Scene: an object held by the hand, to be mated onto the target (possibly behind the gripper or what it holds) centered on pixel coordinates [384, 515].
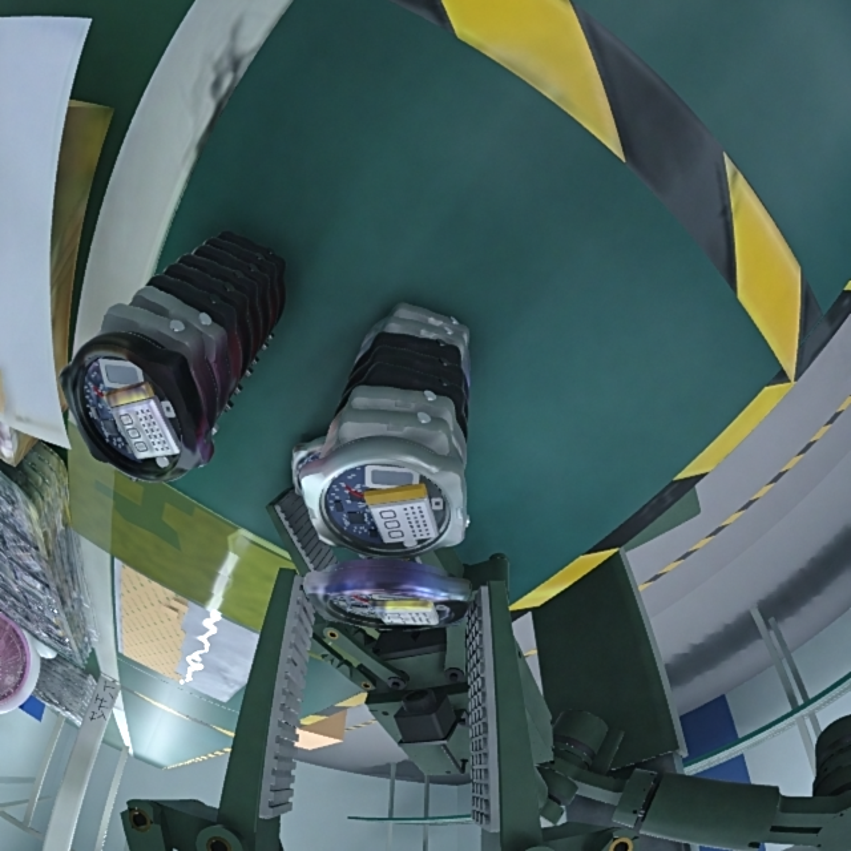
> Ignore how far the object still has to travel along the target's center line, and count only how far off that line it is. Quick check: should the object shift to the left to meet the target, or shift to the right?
It should shift to the left.
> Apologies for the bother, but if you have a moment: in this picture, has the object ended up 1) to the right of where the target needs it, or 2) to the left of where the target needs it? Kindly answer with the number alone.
1
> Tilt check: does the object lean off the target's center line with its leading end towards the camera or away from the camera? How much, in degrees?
towards, 15 degrees
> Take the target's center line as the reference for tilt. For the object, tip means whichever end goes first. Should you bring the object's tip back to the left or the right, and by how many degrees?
The right, 2°
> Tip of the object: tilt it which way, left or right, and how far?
2° to the right
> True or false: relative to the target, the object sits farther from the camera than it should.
True
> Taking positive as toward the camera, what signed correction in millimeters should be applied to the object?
+19 mm
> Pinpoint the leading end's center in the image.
(390, 584)
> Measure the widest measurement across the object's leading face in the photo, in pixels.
144 px
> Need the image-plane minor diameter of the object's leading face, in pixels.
48 px
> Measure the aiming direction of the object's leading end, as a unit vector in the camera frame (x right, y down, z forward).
[0.02, -0.75, 0.67]
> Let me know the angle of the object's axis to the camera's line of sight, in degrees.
70 degrees
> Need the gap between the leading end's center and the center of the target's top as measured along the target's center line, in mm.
10 mm
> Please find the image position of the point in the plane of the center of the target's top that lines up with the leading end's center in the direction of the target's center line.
(392, 558)
